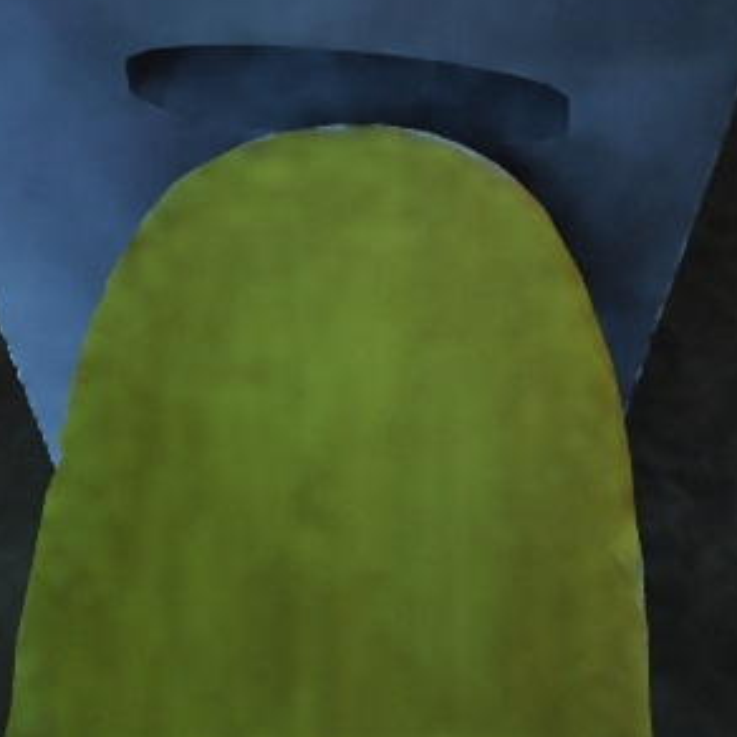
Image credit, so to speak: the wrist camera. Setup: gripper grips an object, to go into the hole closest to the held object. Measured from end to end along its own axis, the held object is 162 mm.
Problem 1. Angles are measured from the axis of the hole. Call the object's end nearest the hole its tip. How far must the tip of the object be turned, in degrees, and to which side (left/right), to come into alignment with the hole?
8 degrees, right
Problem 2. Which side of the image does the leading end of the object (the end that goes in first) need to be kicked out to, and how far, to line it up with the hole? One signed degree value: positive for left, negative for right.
-8°
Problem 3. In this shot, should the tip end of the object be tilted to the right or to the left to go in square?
It should be tilted to the right.
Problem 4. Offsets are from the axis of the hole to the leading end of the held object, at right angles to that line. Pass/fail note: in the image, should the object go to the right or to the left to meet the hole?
To the left
